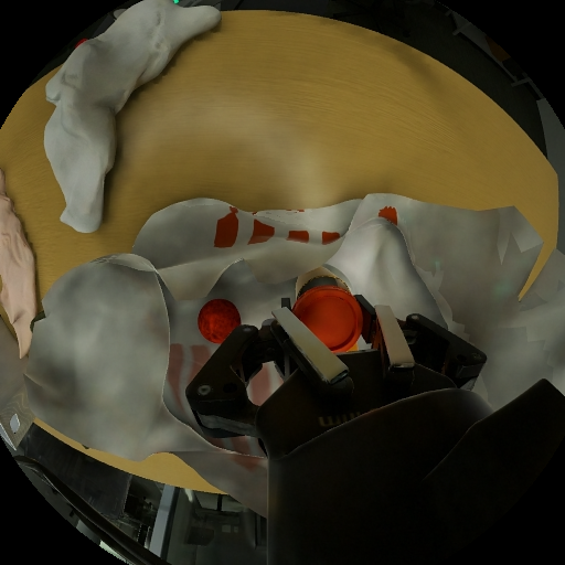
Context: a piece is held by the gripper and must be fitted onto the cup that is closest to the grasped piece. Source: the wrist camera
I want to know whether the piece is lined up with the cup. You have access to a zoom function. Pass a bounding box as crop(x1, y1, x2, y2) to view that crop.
crop(250, 250, 390, 390)
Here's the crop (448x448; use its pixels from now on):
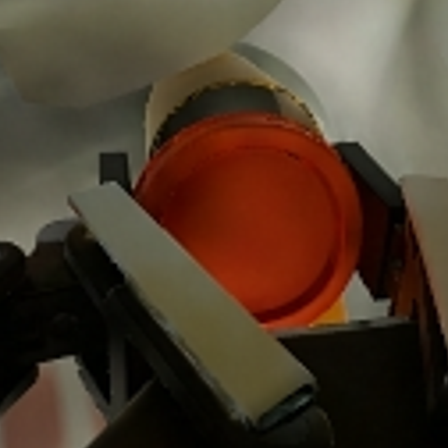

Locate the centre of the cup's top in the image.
(239, 168)

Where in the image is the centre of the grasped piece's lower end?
(245, 229)

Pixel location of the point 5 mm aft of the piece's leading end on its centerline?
(250, 236)

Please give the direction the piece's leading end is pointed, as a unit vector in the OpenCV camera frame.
[-0.04, -0.14, 0.99]

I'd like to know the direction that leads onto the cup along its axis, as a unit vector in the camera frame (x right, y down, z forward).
[-0.08, -0.27, 0.96]

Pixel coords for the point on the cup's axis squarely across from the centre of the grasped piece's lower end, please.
(265, 204)

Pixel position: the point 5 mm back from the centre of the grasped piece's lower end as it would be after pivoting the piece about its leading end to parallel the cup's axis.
(251, 239)

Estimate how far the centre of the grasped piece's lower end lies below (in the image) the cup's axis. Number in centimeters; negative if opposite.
0.57

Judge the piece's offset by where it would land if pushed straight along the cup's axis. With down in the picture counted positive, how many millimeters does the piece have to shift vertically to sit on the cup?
-5.7 mm

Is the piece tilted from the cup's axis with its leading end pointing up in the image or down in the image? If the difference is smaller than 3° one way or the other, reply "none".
down

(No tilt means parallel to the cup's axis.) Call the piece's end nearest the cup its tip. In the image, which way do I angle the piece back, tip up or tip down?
Tip up

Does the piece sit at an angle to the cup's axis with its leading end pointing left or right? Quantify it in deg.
1.9° right
